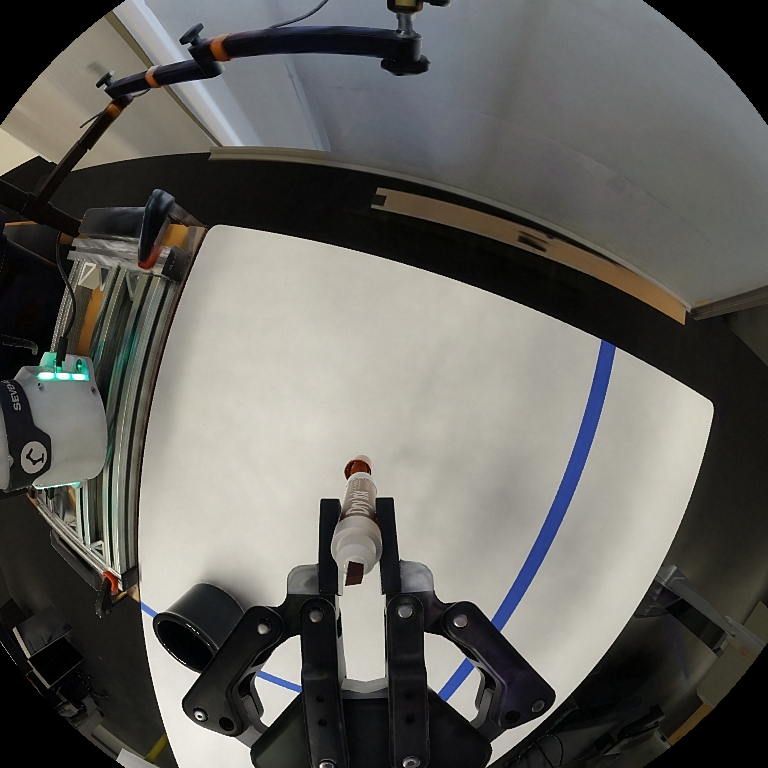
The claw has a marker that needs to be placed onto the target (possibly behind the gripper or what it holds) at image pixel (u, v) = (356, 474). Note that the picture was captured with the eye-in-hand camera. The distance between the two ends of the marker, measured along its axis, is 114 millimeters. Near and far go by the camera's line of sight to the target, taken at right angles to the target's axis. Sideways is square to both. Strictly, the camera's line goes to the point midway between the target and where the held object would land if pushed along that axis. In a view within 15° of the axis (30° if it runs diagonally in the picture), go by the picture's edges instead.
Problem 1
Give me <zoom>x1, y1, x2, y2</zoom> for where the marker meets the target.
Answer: <zoom>300, 440, 400, 540</zoom>
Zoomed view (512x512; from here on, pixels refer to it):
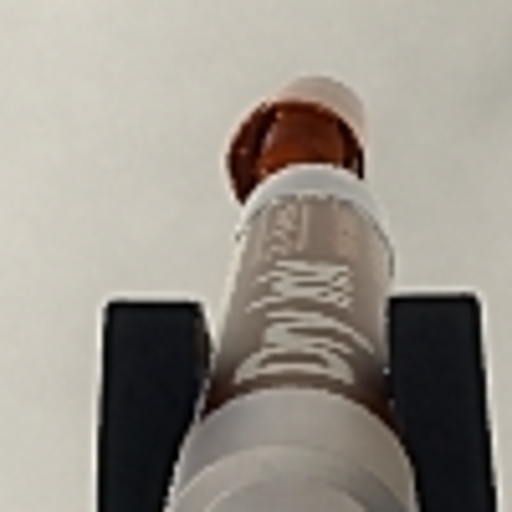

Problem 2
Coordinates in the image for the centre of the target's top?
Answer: (289, 178)

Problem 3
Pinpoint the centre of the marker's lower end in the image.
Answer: (314, 236)

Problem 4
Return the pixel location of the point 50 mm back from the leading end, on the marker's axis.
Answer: (304, 365)

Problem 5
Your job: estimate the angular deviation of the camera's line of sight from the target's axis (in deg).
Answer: 17.5°

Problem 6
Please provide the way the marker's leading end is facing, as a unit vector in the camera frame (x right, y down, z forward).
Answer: [-0.05, 0.08, 1.00]

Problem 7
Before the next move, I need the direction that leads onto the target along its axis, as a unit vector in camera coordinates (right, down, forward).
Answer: [0.05, 0.01, 1.00]

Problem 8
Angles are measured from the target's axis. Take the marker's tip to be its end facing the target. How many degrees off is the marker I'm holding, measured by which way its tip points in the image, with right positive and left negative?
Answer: -3.7°

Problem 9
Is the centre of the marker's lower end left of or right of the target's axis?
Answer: right

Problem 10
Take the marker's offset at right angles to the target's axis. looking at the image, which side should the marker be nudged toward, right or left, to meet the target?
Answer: left

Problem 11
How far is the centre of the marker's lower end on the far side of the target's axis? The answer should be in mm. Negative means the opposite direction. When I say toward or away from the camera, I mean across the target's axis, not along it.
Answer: 2

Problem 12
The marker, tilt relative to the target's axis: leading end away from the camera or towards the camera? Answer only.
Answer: away

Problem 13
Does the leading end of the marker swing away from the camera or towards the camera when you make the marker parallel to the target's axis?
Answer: towards
